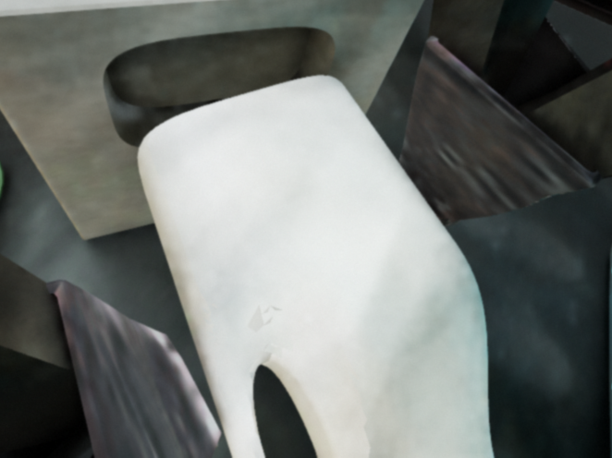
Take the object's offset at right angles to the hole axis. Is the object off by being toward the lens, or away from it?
Away from the lens, 5.3 mm.

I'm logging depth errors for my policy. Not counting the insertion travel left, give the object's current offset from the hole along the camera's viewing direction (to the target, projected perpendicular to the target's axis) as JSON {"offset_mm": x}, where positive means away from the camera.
{"offset_mm": 5.3}

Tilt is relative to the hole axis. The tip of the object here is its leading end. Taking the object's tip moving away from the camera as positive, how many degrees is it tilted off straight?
-5°

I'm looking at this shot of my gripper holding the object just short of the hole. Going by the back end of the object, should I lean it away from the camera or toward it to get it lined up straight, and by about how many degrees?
Toward the camera, 5°

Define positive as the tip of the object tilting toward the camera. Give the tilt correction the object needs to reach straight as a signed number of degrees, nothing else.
-5

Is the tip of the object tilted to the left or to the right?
The tip is tilted to the left.
